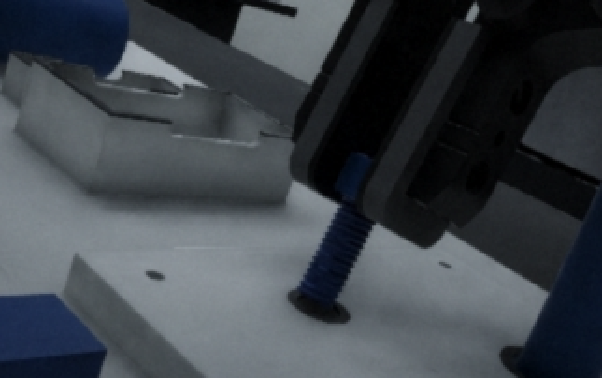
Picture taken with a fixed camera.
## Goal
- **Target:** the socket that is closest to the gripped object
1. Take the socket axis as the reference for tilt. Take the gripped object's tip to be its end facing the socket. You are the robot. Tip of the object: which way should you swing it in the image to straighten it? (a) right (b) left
a
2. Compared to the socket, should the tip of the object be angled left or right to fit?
Right.
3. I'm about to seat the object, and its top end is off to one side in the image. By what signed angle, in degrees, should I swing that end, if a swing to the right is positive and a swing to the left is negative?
-5°
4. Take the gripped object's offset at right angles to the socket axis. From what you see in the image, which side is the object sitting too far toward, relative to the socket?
The left
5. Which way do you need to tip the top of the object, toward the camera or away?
toward
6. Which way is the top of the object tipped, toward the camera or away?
away
